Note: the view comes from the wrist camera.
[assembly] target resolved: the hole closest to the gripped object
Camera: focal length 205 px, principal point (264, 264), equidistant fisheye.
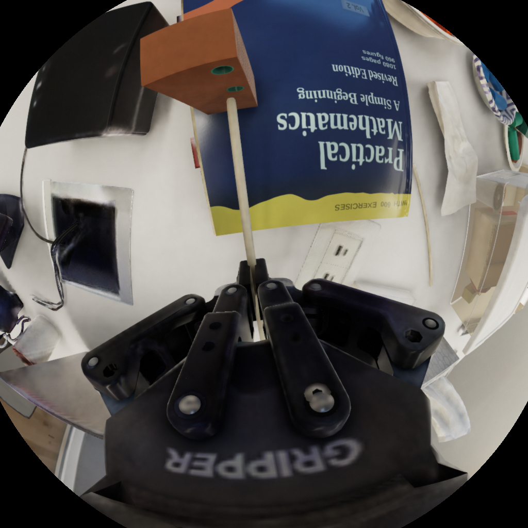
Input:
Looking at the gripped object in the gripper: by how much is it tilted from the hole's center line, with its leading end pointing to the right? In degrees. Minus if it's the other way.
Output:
1
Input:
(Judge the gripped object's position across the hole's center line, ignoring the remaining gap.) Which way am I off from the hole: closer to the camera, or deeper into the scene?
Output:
Deeper into the scene.
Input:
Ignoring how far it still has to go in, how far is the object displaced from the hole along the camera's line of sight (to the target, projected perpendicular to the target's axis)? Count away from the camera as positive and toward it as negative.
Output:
+2.4 mm
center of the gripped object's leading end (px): (230, 98)
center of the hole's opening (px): (235, 88)
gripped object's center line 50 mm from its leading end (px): (242, 193)
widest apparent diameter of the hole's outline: 16 px
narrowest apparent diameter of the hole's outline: 5 px
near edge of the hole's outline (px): (235, 86)
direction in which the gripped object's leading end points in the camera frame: [-0.10, -0.87, -0.49]
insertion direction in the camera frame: [-0.11, -0.86, -0.50]
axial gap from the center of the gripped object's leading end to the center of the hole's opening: 4.2 mm
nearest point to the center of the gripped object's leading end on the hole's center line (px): (236, 96)
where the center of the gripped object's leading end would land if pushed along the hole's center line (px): (229, 91)
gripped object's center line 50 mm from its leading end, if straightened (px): (243, 192)
